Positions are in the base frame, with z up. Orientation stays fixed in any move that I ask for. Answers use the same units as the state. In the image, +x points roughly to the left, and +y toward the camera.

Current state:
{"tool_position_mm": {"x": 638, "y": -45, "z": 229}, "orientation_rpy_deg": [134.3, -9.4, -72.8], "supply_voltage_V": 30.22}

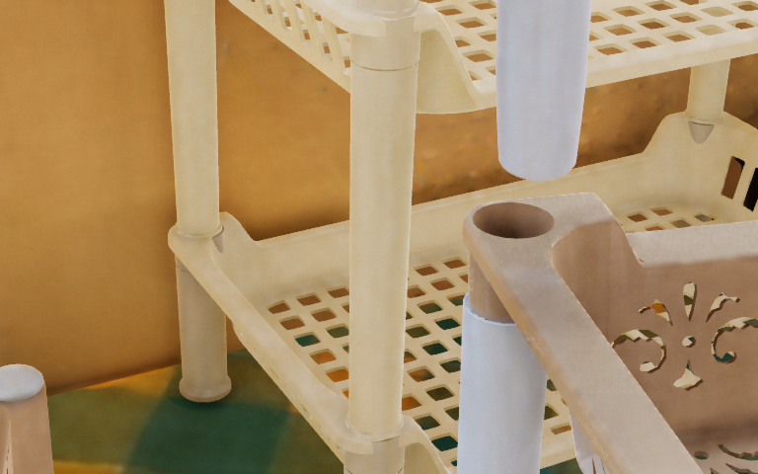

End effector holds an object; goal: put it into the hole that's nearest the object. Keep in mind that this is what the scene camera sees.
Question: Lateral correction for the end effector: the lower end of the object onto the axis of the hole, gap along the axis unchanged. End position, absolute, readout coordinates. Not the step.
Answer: {"x": 642, "y": -44, "z": 229}
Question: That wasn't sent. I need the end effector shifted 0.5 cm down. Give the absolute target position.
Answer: {"x": 638, "y": -45, "z": 224}
